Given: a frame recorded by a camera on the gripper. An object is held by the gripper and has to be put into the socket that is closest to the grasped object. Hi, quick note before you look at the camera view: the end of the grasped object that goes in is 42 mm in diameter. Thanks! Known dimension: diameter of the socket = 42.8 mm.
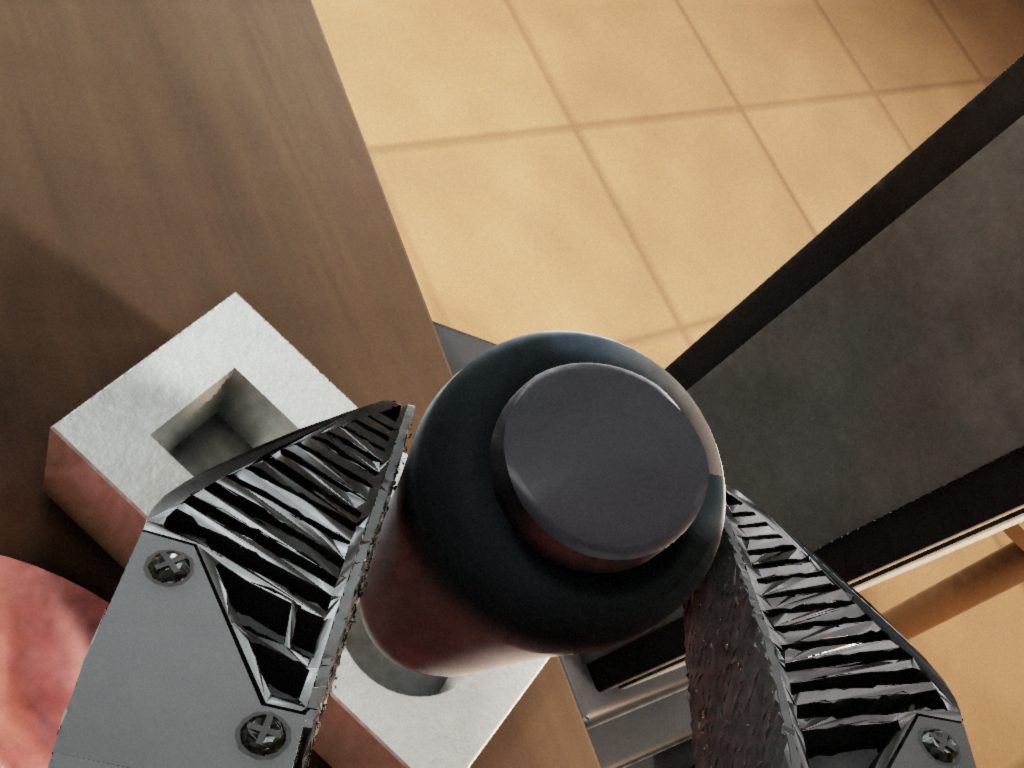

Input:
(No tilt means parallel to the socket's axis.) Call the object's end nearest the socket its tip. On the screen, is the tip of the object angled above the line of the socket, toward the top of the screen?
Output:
Yes

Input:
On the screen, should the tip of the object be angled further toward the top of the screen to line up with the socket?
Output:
No

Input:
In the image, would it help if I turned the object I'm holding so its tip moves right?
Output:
No
